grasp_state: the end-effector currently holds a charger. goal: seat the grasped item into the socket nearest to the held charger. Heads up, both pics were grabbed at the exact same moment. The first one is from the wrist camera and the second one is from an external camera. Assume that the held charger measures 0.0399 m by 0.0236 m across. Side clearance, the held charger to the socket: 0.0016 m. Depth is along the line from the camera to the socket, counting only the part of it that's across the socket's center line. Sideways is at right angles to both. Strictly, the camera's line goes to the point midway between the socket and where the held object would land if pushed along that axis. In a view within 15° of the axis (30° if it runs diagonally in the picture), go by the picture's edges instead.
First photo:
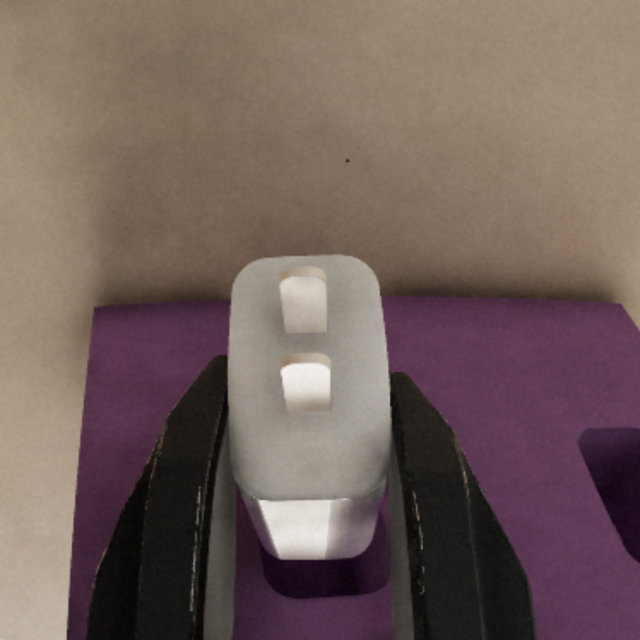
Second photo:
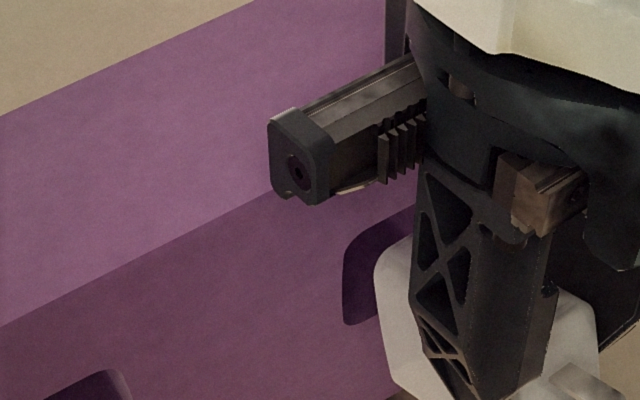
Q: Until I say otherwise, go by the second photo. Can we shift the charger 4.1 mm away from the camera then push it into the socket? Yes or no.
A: No. That move goes the wrong way. Tilt the charger's rear end 16.1° left and 19.8° away from the camera, pivoting on its leading end. Roll it 5.8° counterclockwise, as seen from its rear end. Shift the charger 4.1 mm toward the camera. Then push it straight in.
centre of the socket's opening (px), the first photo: (318, 510)
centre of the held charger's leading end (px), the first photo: (314, 462)
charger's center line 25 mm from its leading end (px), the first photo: (311, 417)
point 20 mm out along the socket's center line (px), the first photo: (327, 443)
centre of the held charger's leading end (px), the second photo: (418, 303)
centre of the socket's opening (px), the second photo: (390, 264)
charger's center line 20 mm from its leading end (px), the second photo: (478, 341)
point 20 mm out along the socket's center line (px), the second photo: (439, 329)
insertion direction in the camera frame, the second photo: [-0.52, -0.71, 0.48]
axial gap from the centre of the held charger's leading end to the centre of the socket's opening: 10.4 mm
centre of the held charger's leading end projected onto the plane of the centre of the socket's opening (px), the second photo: (394, 270)
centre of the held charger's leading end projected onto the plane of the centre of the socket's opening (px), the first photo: (310, 496)

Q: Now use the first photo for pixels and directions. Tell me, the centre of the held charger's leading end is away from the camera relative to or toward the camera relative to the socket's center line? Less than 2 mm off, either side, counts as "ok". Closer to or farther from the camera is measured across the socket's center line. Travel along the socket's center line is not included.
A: away

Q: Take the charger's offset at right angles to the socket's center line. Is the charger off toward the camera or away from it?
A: away
